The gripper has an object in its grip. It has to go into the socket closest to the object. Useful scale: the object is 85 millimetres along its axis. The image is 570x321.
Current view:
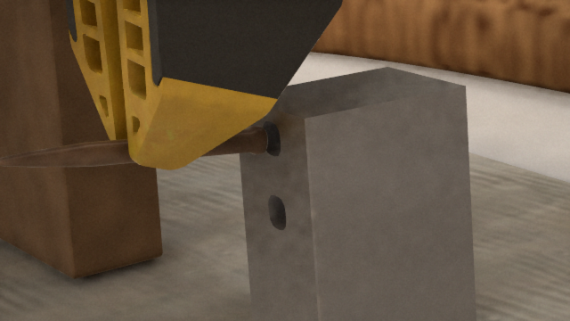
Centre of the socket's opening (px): (271, 138)
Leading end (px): (262, 139)
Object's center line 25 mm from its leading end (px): (185, 146)
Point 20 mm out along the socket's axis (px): (210, 151)
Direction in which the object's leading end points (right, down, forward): [0.87, -0.08, 0.48]
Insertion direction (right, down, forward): [0.86, -0.18, 0.47]
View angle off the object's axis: 62°
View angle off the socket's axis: 62°
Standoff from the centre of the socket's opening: 2 mm
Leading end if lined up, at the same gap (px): (265, 140)
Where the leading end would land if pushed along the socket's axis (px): (268, 138)
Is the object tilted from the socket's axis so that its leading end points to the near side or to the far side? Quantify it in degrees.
Far side, 1°
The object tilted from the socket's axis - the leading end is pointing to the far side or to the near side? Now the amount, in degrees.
Far side, 1°
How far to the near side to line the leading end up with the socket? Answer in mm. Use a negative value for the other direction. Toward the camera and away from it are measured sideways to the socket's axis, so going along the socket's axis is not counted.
2
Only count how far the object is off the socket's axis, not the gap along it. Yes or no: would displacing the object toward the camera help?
Yes
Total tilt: 6°
